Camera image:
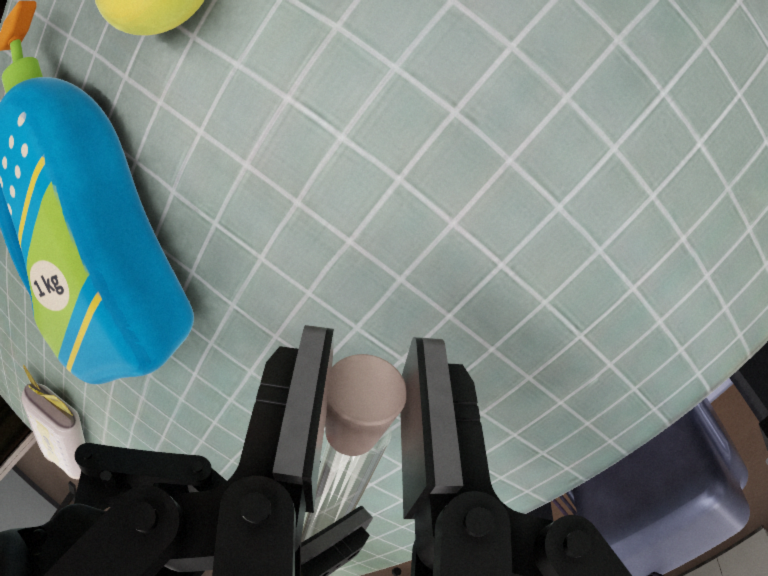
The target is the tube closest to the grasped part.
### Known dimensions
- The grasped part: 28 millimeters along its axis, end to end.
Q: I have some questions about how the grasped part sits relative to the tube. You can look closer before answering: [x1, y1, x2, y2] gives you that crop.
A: [240, 330, 420, 510]
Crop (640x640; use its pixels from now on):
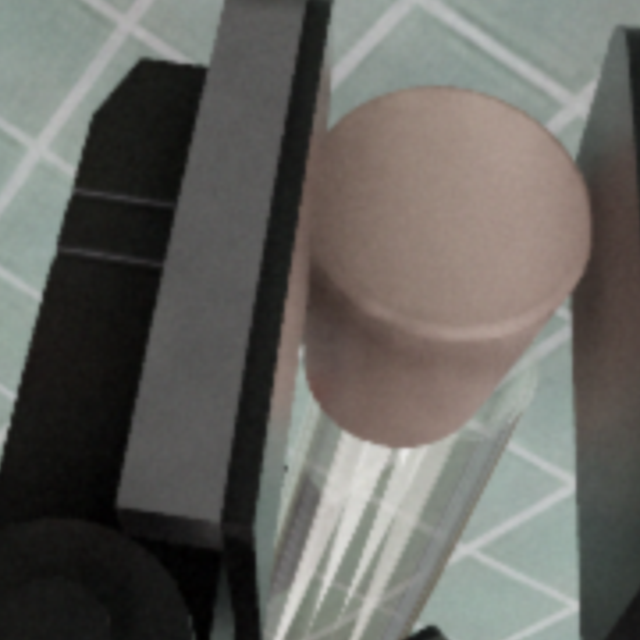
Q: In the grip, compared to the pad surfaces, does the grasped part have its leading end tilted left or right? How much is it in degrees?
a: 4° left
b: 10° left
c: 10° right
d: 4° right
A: a
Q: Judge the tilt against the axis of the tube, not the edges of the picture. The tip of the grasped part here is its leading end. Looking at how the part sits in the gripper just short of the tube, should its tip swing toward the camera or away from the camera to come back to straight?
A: Its tip should swing 14° toward the camera.
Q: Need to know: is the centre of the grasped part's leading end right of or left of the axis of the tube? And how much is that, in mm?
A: left, 2.7 mm
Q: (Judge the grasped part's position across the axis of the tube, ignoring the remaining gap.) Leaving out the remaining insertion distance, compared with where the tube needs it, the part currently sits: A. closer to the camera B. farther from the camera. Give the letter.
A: A
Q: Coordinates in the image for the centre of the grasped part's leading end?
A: (396, 364)
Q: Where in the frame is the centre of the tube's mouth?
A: (437, 346)
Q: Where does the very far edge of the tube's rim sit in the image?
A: (460, 282)
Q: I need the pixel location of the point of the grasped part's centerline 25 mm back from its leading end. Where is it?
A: (445, 220)
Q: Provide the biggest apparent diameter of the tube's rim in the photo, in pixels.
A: 190 px
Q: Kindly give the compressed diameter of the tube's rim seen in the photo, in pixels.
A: 141 px
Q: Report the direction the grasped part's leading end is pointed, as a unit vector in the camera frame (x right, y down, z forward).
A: [-0.20, 0.69, 0.69]
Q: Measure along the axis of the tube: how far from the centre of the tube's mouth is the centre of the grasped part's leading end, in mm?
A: 4.8 mm
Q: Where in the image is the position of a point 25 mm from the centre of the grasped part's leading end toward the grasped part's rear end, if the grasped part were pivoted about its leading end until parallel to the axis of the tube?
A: (472, 156)
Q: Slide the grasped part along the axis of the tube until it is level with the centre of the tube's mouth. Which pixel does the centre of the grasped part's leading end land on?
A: (384, 396)
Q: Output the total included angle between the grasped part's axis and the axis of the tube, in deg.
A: 14°
